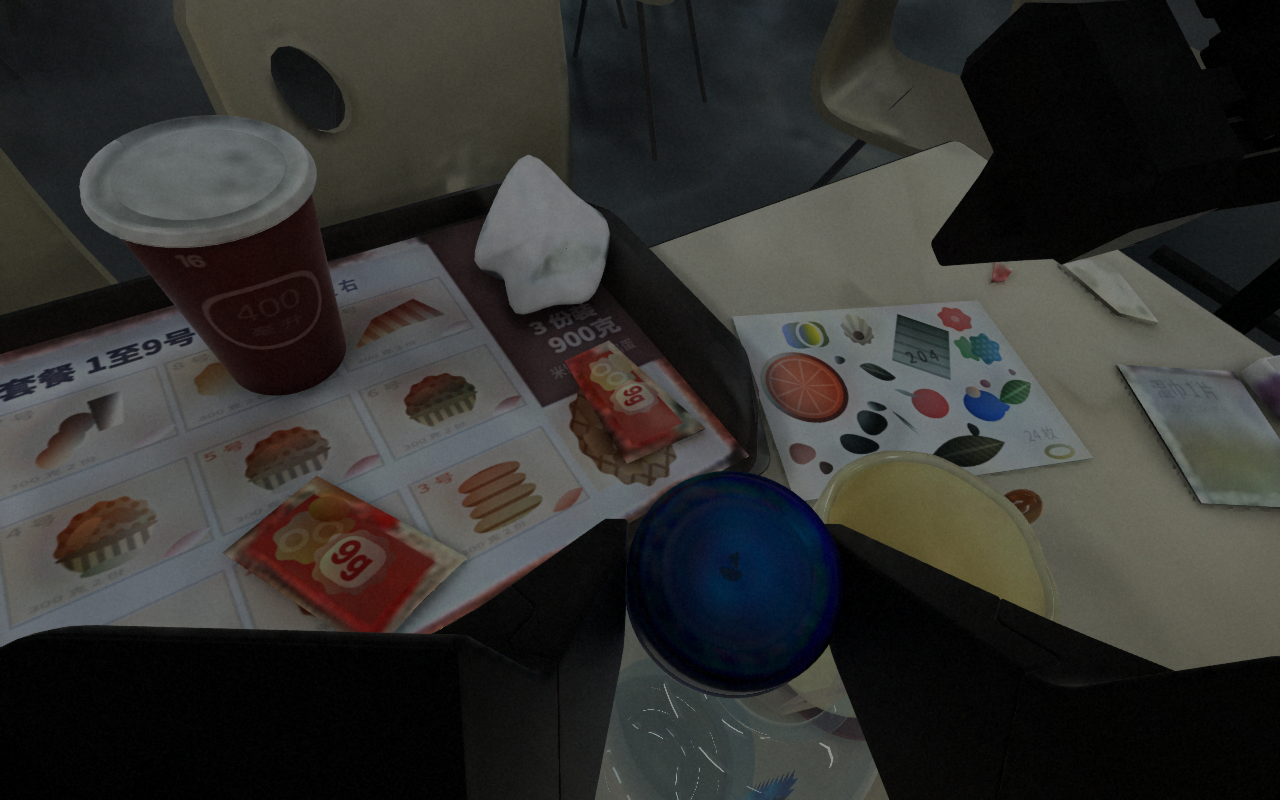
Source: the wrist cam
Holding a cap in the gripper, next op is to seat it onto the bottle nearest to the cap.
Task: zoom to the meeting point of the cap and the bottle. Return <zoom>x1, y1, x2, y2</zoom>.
<zoom>320, 190, 930, 800</zoom>
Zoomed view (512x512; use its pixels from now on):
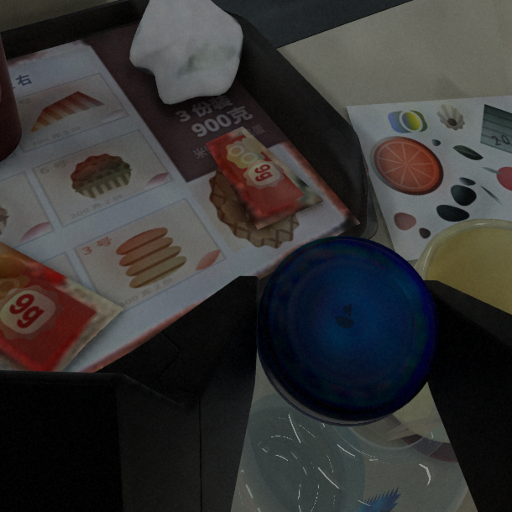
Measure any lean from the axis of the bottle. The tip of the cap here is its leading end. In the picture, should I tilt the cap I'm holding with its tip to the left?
Yes
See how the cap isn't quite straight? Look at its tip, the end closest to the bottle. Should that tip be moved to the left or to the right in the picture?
Left
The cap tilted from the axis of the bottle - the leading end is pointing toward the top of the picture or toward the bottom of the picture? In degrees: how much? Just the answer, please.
10° up
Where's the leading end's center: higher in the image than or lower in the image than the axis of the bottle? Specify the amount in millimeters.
0.2 mm higher
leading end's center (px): x=338, y=335
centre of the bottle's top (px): x=405, y=363
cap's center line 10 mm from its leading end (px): x=345, y=325
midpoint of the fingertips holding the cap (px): x=325, y=303
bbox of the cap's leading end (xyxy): [256, 257, 420, 426]
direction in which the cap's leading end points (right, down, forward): [-0.01, 0.46, 0.89]
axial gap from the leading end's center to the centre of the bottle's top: 14.2 mm
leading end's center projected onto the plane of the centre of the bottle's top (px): x=323, y=358
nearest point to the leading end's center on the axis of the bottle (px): x=429, y=341
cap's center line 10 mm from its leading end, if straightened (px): x=351, y=316
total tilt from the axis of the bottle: 12°
